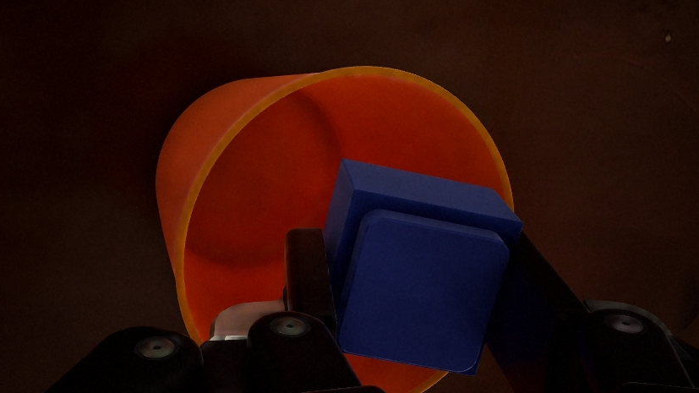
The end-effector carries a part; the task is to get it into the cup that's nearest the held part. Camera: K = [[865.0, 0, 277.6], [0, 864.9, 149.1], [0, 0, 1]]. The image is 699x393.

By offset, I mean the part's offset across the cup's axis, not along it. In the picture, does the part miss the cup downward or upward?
It misses upward in the picture.
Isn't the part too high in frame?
Yes
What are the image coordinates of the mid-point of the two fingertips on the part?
[400, 270]
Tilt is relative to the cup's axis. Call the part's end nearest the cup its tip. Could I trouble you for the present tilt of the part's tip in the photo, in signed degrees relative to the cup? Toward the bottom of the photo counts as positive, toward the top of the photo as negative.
-6°
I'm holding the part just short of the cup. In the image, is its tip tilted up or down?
Up
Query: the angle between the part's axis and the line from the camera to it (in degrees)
25°
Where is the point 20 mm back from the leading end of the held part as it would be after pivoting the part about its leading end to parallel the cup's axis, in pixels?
[445, 276]
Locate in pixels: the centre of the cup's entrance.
[355, 249]
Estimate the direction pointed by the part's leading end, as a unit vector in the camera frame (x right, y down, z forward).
[-0.05, -0.28, 0.96]
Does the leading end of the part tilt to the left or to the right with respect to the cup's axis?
Right
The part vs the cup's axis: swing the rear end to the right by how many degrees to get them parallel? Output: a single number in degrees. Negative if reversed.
15
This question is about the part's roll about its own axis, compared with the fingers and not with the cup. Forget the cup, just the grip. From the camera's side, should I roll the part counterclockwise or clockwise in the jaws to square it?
counterclockwise
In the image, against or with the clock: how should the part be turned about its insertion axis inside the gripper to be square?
against the clock
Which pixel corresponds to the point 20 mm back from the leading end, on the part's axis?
[418, 288]
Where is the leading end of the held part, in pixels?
[397, 245]
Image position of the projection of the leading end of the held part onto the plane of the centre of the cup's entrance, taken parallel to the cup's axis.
[381, 235]
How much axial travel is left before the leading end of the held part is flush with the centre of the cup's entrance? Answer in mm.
8.1 mm
